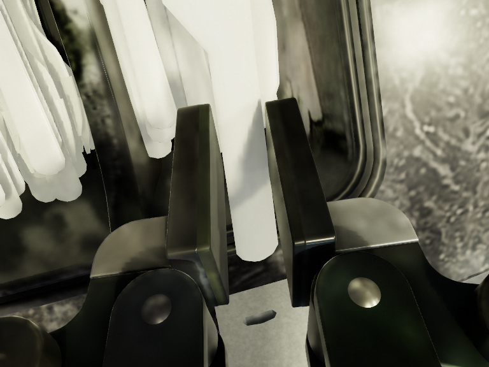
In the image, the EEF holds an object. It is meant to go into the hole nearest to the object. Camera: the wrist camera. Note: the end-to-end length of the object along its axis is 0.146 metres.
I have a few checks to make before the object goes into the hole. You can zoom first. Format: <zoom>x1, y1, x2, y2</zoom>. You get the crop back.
<zoom>130, 67, 430, 367</zoom>
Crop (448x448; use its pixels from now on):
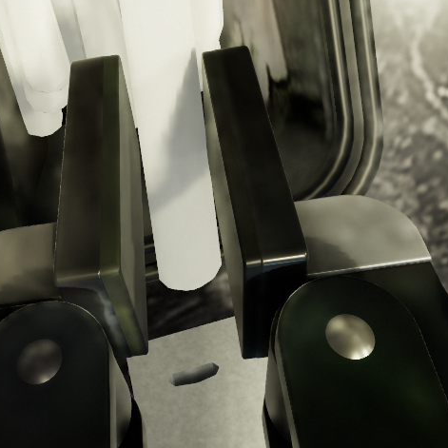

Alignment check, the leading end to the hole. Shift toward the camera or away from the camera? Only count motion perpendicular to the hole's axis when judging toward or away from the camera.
away

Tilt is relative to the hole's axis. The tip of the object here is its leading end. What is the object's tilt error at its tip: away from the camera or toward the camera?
The tip is off by 8° toward the camera.

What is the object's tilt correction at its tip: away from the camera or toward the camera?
The tip needs 8° away from the camera.

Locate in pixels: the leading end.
(193, 286)

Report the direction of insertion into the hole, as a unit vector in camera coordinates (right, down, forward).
[0.12, 0.62, 0.78]

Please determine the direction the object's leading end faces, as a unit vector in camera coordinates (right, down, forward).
[0.13, 0.72, 0.68]

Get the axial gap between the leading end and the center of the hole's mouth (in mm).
66 mm

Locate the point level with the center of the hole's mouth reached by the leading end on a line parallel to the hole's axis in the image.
(212, 388)

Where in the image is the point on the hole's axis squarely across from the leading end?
(167, 270)
